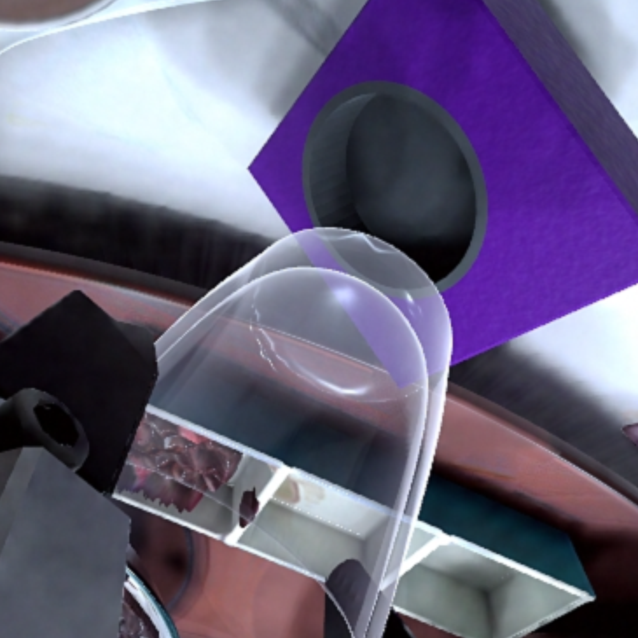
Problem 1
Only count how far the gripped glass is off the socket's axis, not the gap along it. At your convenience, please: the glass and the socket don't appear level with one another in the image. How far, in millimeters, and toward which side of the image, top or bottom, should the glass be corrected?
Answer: Toward the top, 22 mm
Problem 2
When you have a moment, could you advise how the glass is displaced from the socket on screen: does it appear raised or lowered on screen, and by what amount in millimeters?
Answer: Lowered, 22 mm
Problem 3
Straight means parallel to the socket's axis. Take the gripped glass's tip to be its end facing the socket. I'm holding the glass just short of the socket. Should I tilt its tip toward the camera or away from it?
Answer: Toward the camera.
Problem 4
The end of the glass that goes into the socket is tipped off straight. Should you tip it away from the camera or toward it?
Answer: toward
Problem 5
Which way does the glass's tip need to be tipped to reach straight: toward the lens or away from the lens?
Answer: Toward the lens, by 14°.
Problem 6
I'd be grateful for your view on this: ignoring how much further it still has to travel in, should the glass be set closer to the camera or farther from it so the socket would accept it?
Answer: farther
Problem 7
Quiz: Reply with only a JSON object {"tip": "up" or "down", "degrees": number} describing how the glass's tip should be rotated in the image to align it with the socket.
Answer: {"tip": "down", "degrees": 14}
